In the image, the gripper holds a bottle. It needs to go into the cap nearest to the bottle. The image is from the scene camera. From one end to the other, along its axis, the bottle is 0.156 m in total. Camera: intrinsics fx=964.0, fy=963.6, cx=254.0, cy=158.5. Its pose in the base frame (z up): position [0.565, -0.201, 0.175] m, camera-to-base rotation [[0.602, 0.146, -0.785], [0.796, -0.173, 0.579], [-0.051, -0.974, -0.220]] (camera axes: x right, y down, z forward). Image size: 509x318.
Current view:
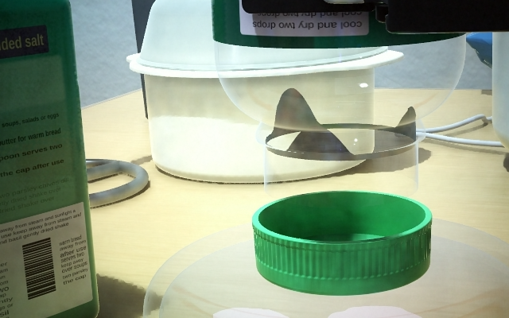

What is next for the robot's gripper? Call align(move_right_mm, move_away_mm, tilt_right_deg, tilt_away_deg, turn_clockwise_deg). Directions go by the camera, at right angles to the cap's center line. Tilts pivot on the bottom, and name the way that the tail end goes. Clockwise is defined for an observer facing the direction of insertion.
align(-0.2, 0.1, -1, 0, 0)
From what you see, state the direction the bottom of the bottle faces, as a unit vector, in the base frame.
[-0.02, -0.01, -1.00]
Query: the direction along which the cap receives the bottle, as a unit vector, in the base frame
[0.00, 0.00, -1.00]
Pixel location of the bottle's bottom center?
(340, 186)
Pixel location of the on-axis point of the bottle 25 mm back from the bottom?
(339, 112)
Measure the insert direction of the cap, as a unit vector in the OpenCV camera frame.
[0.05, 0.97, 0.22]
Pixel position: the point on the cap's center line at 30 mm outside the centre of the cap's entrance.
(338, 127)
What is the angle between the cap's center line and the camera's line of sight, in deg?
74
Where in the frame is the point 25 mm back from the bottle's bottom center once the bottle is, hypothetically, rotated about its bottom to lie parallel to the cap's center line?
(338, 111)
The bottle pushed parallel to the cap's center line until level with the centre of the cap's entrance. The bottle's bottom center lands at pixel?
(341, 215)
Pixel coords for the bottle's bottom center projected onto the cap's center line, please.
(340, 186)
